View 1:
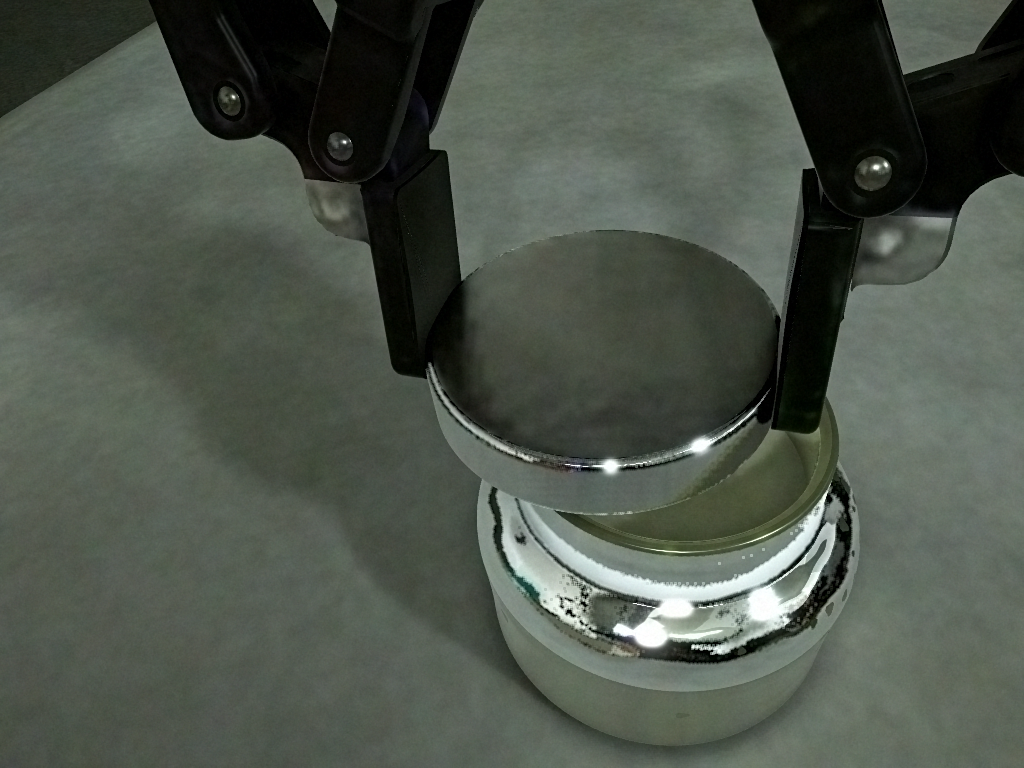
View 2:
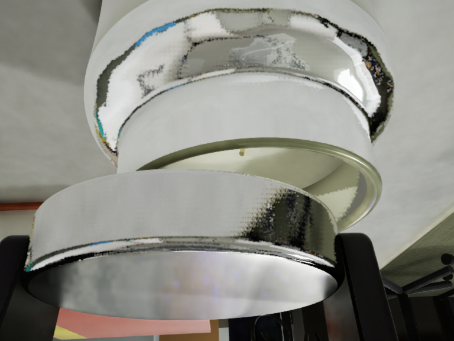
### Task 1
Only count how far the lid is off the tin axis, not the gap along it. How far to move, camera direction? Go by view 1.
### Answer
3.4 mm toward the camera.
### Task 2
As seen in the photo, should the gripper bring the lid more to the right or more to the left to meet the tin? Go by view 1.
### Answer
It should bring it more to the right.
